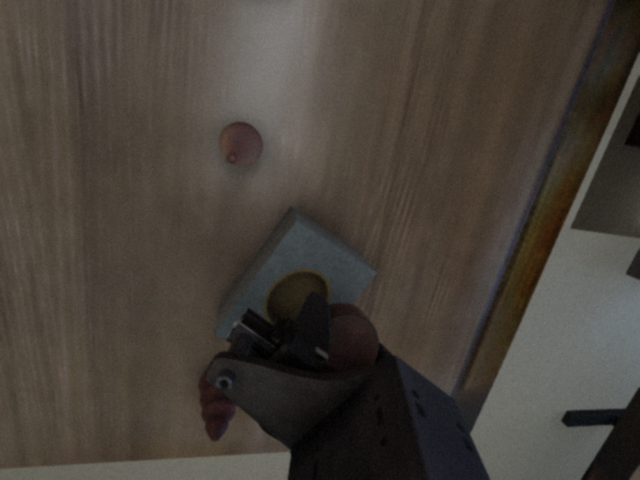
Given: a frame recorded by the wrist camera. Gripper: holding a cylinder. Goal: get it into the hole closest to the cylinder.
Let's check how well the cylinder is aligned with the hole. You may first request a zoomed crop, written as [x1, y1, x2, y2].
[230, 200, 400, 370]
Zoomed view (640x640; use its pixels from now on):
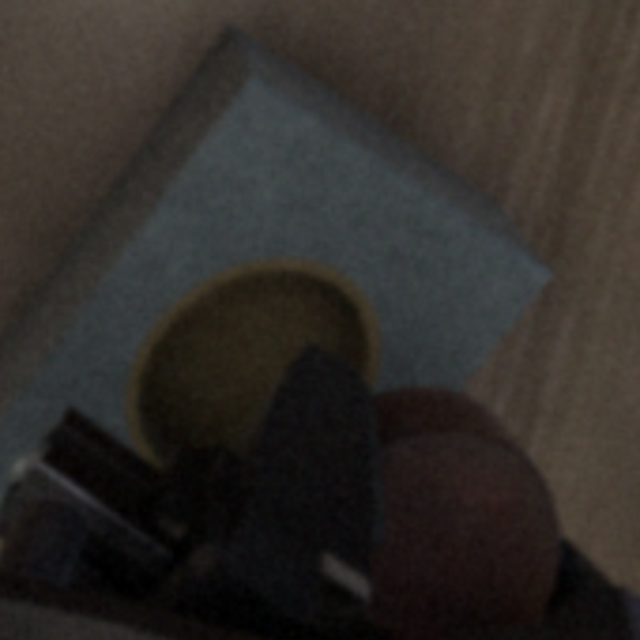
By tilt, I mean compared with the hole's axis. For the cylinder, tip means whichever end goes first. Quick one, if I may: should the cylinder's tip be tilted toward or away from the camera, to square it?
Toward
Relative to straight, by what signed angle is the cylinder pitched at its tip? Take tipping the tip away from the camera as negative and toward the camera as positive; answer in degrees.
-14°
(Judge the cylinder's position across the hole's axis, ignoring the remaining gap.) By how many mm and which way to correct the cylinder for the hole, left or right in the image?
14.1 mm left
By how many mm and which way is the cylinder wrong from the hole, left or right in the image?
14.1 mm right
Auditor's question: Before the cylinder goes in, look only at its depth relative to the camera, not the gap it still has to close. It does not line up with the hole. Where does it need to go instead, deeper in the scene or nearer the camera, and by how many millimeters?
Nearer the camera, 4.6 mm
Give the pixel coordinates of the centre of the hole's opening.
(254,380)
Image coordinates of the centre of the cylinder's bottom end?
(393,520)
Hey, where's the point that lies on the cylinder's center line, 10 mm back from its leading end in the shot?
(406,553)
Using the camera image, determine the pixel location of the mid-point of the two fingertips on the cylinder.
(414,501)
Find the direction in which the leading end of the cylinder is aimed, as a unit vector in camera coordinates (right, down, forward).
[-0.11, -0.12, 0.99]
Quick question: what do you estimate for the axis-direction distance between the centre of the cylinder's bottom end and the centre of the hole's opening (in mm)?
37.6
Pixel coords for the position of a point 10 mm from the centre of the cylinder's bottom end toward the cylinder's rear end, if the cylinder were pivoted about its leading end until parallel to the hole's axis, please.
(411,569)
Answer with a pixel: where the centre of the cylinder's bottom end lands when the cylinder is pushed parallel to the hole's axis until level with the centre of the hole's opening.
(342,377)
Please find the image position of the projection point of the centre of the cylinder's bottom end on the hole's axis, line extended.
(287,526)
